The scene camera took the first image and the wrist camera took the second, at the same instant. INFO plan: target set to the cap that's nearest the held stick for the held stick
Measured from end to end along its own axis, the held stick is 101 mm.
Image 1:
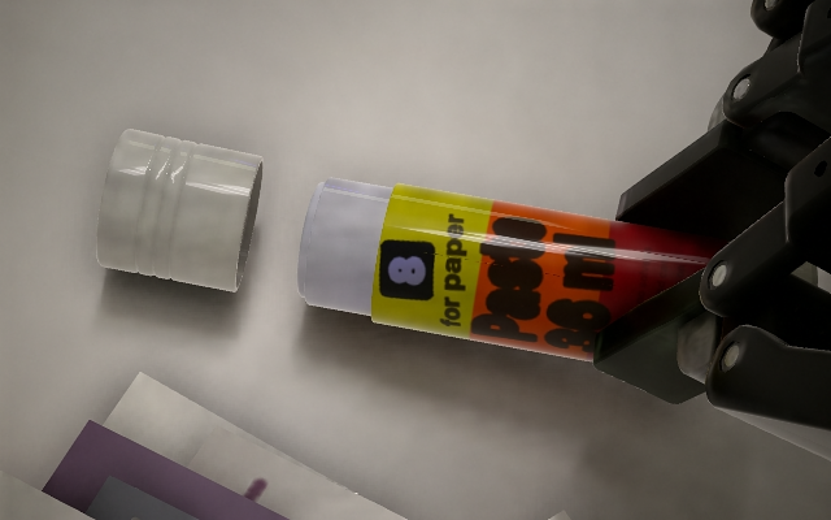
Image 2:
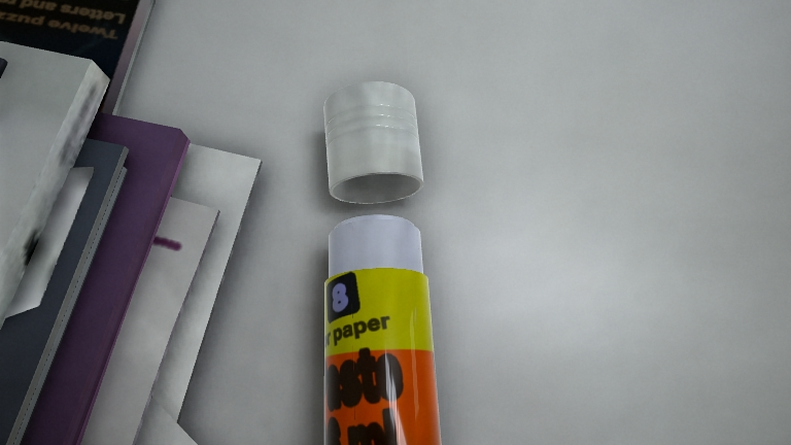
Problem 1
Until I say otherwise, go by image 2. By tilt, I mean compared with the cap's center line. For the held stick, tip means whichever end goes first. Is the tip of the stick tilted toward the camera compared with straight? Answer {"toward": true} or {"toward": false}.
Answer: {"toward": false}
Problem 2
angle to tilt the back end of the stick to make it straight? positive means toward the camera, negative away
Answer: -7°
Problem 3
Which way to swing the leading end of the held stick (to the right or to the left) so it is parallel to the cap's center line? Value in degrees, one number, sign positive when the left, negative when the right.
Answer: 2
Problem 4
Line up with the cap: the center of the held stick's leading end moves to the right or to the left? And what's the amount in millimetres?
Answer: 1.8 mm right
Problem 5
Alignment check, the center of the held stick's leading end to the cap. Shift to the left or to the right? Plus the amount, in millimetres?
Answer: 1.8 mm right
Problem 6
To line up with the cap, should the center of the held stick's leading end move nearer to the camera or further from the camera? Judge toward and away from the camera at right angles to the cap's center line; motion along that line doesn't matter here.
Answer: Further
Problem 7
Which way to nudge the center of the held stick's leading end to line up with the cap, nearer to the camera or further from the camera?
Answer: Further
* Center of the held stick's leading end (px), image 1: (309, 239)
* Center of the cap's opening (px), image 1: (249, 224)
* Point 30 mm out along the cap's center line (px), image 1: (390, 252)
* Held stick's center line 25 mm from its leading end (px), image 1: (428, 260)
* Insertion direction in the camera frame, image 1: [-0.98, -0.20, -0.04]
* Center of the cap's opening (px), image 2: (376, 189)
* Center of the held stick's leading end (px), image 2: (374, 229)
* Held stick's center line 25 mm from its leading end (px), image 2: (377, 314)
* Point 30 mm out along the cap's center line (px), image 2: (385, 287)
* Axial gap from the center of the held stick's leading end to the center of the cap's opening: 13.0 mm
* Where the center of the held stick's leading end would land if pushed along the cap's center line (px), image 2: (370, 187)
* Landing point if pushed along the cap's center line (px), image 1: (248, 226)
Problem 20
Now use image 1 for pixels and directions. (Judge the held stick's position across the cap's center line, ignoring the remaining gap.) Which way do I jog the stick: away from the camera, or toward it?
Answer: away
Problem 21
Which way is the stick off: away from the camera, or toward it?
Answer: toward
